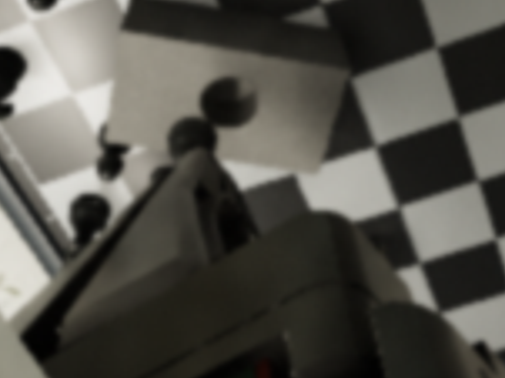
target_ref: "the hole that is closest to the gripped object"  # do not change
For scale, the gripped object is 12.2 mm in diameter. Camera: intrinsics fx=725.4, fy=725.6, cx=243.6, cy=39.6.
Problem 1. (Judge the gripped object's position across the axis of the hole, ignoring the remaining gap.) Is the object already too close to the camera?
Yes
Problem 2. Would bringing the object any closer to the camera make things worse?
Yes
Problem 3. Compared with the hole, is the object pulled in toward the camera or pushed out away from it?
Pulled in
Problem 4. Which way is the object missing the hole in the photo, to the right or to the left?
It's missing it to the left.
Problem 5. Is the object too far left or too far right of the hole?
left
